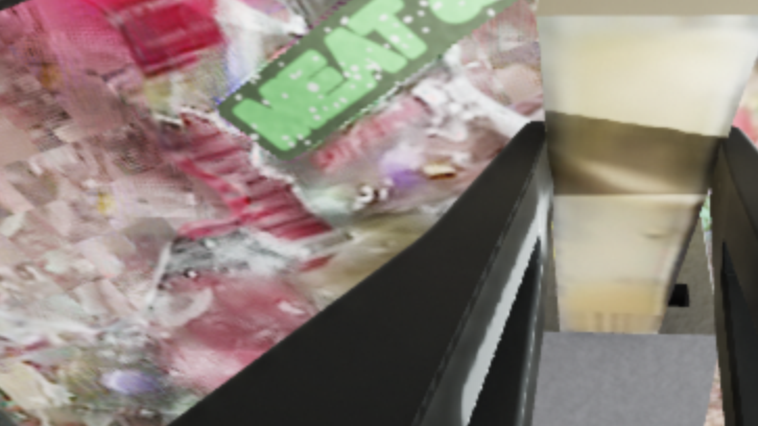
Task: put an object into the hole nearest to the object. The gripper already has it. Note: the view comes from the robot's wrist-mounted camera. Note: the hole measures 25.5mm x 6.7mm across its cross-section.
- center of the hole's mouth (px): (634, 293)
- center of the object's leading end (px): (608, 326)
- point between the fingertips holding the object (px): (632, 158)
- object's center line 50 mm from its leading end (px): (616, 258)
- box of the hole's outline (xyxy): [580, 281, 690, 306]
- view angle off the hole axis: 40°
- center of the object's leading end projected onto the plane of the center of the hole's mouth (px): (608, 331)
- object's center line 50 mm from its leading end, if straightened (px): (622, 157)

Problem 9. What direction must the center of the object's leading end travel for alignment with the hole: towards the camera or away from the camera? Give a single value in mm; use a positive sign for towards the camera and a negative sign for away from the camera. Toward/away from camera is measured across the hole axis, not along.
-11

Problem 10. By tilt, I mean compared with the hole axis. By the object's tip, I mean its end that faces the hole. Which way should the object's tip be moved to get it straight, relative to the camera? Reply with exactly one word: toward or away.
toward

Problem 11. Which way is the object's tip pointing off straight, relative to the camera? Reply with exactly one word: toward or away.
away

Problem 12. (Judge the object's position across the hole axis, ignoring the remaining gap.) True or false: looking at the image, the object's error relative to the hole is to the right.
False
